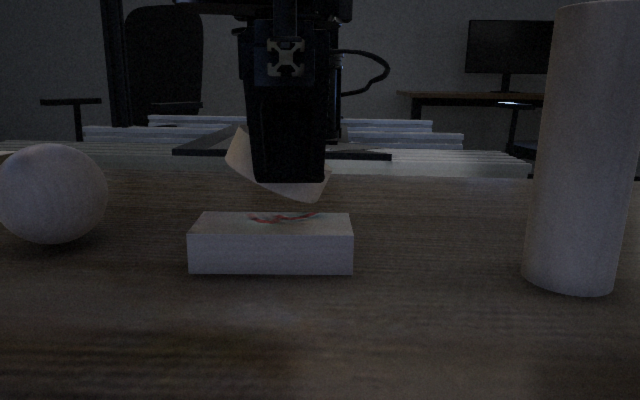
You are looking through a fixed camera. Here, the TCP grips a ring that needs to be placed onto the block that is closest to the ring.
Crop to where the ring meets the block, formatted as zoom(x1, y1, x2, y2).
zoom(120, 10, 460, 350)
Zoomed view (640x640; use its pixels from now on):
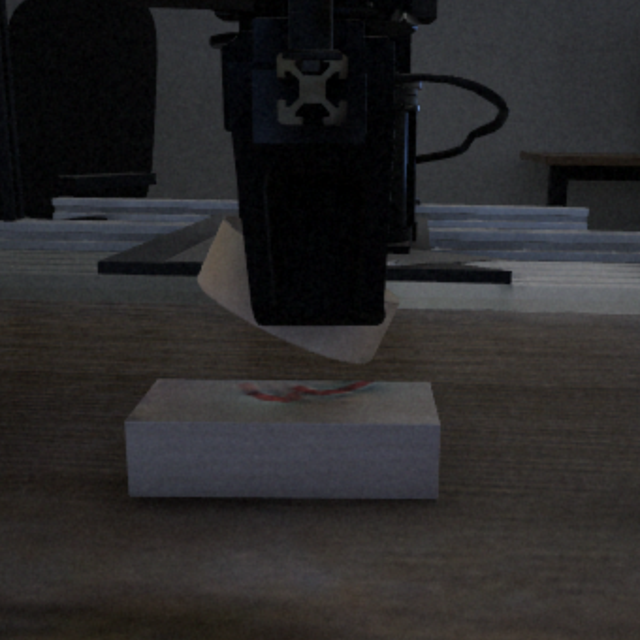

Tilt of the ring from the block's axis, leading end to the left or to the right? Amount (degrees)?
left, 25 degrees

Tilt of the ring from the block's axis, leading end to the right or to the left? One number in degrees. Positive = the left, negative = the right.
25

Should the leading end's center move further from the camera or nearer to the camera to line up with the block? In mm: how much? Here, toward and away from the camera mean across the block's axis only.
nearer, 15.7 mm

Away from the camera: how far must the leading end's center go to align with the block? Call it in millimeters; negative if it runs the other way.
-15.7

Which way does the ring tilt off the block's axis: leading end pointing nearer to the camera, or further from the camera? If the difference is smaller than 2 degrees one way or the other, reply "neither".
neither
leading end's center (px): (285, 319)
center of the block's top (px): (288, 399)
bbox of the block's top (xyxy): [120, 378, 442, 424]
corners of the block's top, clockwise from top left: (156, 378), (430, 380), (442, 424), (120, 421)
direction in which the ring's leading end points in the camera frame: [-0.44, 0.88, 0.18]
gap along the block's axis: 13.2 mm
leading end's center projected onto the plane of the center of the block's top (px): (285, 378)
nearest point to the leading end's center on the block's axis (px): (288, 336)
